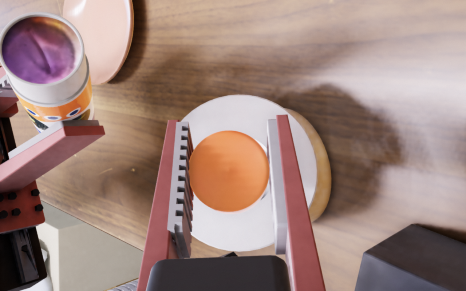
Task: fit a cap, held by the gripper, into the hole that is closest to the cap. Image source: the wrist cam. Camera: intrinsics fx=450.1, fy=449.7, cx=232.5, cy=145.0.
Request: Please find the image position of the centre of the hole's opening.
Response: (238,171)
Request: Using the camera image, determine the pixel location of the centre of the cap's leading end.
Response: (231,177)
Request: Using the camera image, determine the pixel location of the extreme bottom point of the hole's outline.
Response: (238,207)
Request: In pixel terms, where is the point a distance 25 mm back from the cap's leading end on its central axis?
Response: (228,169)
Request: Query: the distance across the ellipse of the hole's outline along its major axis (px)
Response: 72 px
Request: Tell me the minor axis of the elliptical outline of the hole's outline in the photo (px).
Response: 71 px
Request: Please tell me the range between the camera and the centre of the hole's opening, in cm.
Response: 19.7 cm
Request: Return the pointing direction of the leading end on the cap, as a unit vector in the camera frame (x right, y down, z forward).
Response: [0.04, 0.17, 0.98]
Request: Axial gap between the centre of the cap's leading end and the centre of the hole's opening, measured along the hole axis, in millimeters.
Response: Unclear from nearly end-on: roughly 16 to 37 mm. A look from the side would settle it.
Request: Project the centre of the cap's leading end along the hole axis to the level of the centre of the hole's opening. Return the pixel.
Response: (235,181)
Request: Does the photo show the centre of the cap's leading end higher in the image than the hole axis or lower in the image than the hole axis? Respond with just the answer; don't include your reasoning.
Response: Lower
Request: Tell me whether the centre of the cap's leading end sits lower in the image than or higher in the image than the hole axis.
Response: Lower
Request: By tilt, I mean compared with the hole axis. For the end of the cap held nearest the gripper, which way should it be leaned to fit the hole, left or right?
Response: left
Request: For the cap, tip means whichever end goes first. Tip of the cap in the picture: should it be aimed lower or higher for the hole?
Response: higher
